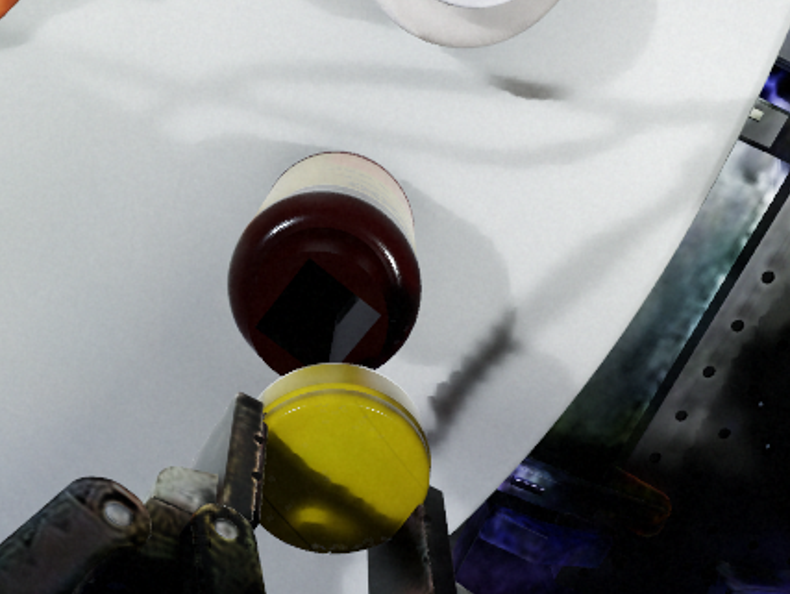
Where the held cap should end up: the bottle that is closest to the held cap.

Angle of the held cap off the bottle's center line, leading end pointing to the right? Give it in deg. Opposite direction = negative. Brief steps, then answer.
Leading end at [334, 443]
10 mm back along its center line: [335, 468]
If it were straight, that would be at [331, 463]
The difference has a component of 4.0 px to the right
At about 4.74 px/mm, that's 4.0 / 4.74 = 0.8 mm
Its rear end leans asin(0.8 / 10) = 5° that way, so its leading end points to the left
Final answer: -5

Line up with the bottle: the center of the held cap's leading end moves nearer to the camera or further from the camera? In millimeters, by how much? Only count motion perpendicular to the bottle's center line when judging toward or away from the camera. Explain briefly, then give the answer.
Leading end at [334, 443], bottle at [317, 321]
Gap along the axis ≈ 23.0 mm
Pushed straight on, it lands at [339, 404]
Its miss has a component of 78.0 px further from the camera
Scale that way ≈ 3.98 px/mm
Offset = 78.0 / 3.98 = 19.6 mm
Final answer: 19.6 mm nearer

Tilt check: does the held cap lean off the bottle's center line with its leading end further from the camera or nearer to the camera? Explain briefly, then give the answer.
Leading end at [334, 443]
10 mm back along its center line: [335, 468]
If it were straight, that would be at [331, 463]
The difference has a component of 4.8 px further from the camera
At about 4.25 px/mm, that's 4.8 / 4.25 = 1.1 mm
Its rear end leans asin(1.1 / 10) = 6° that way, so its leading end points nearer to the camera
Final answer: nearer
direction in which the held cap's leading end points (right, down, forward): [-0.06, -0.56, 0.83]
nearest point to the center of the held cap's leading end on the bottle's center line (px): [310, 354]
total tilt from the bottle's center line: 8°
